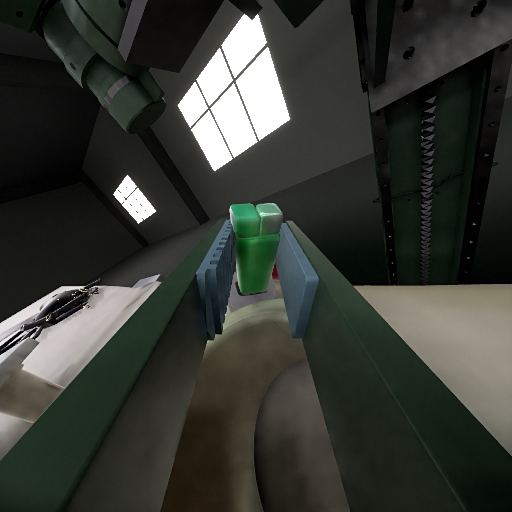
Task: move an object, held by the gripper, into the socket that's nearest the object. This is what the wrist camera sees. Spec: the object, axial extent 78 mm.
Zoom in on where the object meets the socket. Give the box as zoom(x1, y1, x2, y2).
zoom(200, 210, 300, 310)
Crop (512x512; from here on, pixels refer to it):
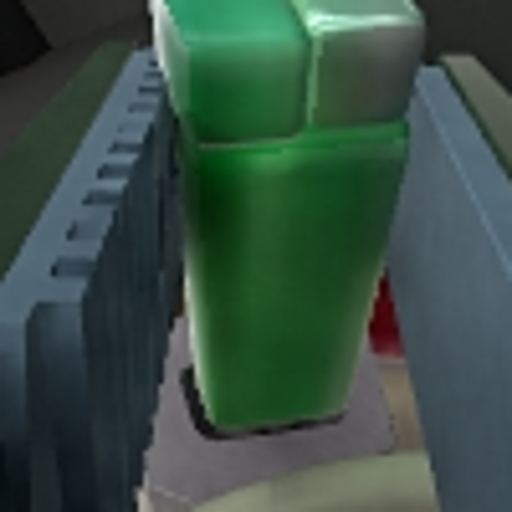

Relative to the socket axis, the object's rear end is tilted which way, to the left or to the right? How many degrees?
right, 1°

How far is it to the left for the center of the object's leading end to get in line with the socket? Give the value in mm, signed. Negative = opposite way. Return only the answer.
+1.4

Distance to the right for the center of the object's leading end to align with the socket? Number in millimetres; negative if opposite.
-1.4

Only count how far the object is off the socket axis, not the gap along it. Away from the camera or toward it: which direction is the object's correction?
Away from the camera.

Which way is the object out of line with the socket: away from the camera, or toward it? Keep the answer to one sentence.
It is out of line toward the camera.

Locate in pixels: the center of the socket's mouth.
[262, 394]

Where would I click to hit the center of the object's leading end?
[270, 397]

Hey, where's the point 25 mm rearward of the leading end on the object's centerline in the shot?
[278, 321]

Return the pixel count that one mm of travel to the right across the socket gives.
6.2

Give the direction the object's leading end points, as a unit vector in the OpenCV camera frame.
[-0.06, 0.56, 0.83]

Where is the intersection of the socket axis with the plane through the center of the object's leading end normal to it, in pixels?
[262, 385]

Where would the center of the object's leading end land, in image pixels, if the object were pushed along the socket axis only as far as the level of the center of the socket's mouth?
[270, 406]

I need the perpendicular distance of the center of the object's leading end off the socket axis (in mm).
2.4 mm
